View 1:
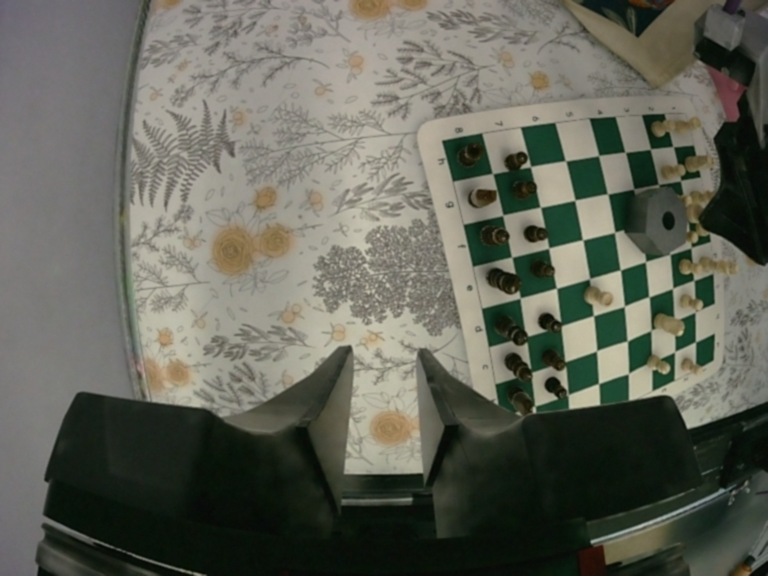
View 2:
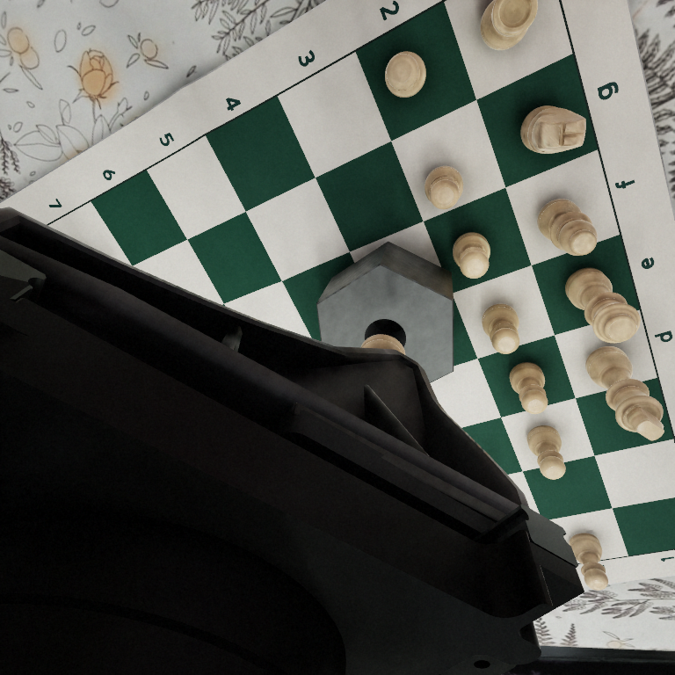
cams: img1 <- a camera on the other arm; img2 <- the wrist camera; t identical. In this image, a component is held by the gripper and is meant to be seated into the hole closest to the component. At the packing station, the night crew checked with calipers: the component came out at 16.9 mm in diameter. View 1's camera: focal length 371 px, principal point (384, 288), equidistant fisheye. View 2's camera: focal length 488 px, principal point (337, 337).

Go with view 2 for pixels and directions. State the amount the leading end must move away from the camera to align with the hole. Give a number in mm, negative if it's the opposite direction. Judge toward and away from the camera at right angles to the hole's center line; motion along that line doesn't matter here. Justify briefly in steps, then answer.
View 2: leading end at (382, 354), hole at (385, 338)
View 1: leading end at (692, 213), hole at (668, 220)
Let g be the gap along the axis, d the offset away from view 2's camera, and s the offset to the right in view 2
s ≈ 0.3 mm
In view 2 it looks 6.1 mm out along the axis: 0.44 g + 0.9 d = 6.1
In view 1 it looks 23.1 mm out along the axis: 0.69 g - 0.31 d + 0.65 s = 23.1
Solving: g = 29.7 mm, d = -7.7 mm
Answer: 7.7
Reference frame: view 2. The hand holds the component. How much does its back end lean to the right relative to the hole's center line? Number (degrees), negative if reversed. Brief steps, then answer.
Leading end at (382, 354)
10 mm back along its center line: (379, 367)
If it were straight, that would be at (379, 367)
The difference has a component of 0.1 px to the left
At about 2.87 px/mm, that's 0.1 / 2.87 = 0.0 mm
Its back end leans asin(0.0 / 10) = 0° that way
Answer: 0
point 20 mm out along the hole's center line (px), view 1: (682, 220)
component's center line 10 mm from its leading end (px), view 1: (699, 213)
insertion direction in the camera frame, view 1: [0.00, -0.14, 0.99]
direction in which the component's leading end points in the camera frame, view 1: [0.01, -0.16, 0.99]
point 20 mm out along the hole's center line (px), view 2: (380, 359)
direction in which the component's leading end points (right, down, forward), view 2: [0.19, -0.44, 0.88]
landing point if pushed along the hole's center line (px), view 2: (389, 322)
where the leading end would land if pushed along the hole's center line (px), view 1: (670, 213)
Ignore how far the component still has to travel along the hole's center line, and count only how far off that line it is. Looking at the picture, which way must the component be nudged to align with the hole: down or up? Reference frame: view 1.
Down
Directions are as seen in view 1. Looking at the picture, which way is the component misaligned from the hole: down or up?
Up
